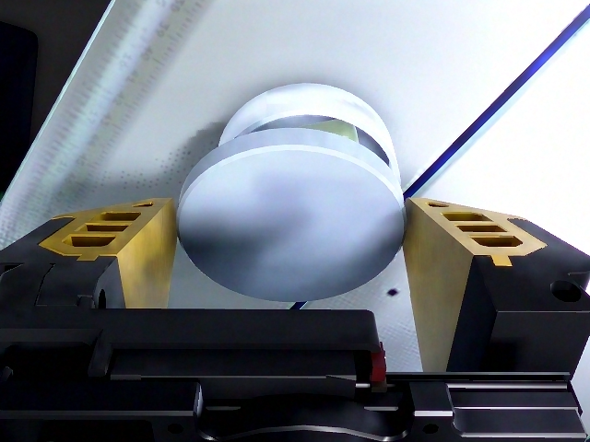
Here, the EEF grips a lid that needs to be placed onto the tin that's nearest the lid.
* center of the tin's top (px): (306, 194)
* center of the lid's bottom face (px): (291, 216)
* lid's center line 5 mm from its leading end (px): (291, 228)
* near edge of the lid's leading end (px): (287, 127)
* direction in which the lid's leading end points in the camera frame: [0.00, -0.73, 0.69]
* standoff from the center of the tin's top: 24.9 mm
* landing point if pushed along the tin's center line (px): (291, 172)

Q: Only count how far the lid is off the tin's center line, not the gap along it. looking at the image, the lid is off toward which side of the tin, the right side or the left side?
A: the left side

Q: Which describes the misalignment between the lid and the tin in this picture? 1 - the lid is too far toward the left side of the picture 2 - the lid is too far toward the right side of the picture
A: 1

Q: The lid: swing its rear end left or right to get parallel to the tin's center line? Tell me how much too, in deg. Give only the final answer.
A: 1° right

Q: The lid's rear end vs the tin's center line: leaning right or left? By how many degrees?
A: 1° left

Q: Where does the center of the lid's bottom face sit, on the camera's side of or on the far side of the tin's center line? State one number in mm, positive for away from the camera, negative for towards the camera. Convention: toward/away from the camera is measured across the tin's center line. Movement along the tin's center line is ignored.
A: -9.2

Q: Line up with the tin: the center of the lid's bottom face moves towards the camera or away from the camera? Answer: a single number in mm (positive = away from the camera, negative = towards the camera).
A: 9.2

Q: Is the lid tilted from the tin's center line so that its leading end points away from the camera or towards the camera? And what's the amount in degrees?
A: 10° towards

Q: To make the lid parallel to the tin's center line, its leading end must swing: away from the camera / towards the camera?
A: away
